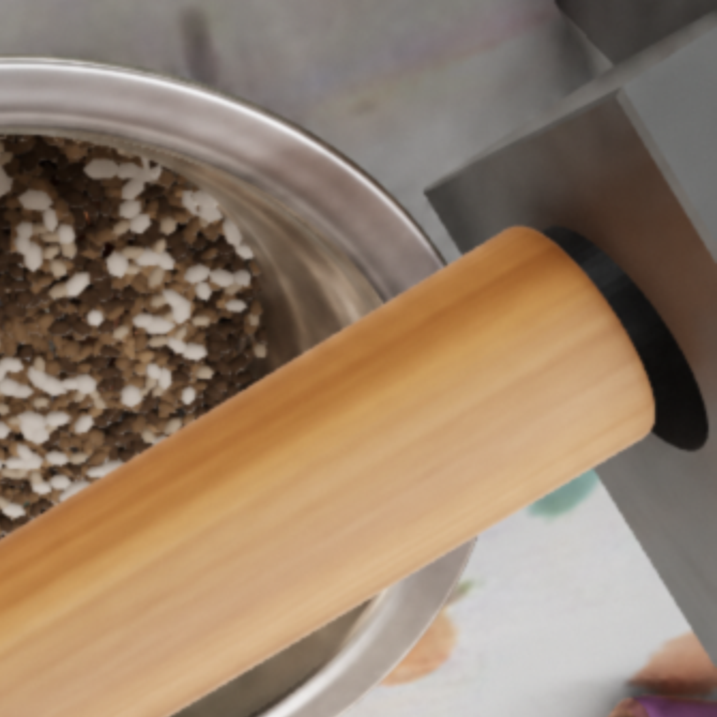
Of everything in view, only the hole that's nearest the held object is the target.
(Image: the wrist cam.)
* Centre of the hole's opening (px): (618, 339)
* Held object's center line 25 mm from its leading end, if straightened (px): (383, 452)
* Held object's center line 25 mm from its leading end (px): (380, 448)

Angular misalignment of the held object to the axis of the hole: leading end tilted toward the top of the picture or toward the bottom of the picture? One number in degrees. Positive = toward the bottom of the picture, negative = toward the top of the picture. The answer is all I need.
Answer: 1

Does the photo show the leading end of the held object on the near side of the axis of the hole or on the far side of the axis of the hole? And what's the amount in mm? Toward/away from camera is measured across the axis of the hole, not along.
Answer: 1 mm to the far side
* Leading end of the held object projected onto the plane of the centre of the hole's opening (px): (598, 317)
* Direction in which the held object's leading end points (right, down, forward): [0.85, -0.52, -0.10]
